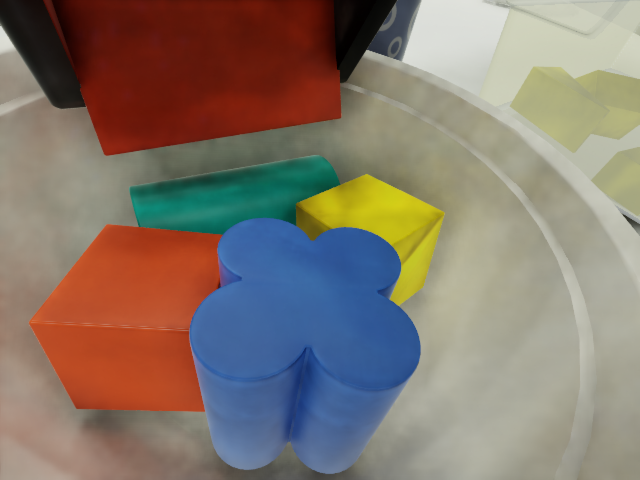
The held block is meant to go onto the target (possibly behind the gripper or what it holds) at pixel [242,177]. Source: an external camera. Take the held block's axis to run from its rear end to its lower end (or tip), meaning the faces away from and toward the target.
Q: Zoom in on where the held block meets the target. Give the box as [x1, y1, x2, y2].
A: [0, 0, 390, 390]
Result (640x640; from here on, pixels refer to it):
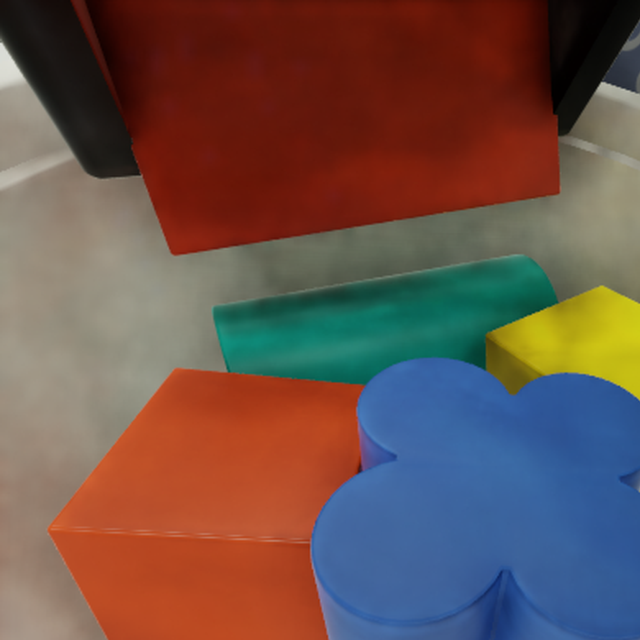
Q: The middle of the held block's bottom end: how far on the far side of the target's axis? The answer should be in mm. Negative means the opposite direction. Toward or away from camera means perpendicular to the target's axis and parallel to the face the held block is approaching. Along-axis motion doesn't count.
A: +8
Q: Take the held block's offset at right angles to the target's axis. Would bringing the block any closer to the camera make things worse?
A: No
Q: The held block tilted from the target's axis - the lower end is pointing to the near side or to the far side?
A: near side
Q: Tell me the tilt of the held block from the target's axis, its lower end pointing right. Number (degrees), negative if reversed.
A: +9
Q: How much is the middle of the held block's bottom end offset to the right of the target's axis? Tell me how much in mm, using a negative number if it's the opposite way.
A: -4
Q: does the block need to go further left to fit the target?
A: no
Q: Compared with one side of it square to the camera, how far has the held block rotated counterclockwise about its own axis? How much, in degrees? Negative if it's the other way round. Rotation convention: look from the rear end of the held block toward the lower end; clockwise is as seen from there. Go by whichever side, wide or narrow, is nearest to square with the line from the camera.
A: +14
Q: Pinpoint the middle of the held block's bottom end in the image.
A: [369, 211]
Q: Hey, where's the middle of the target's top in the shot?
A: [398, 291]
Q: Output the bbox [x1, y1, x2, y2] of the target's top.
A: [212, 253, 548, 344]
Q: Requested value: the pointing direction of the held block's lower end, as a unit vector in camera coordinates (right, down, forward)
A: [0.07, 0.89, 0.46]
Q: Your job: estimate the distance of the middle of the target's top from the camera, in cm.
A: 10.3 cm
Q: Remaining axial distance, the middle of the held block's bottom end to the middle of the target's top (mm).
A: 11 mm
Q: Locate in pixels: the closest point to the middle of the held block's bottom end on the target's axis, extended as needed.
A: [397, 238]
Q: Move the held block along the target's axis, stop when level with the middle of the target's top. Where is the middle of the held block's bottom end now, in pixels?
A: [372, 264]
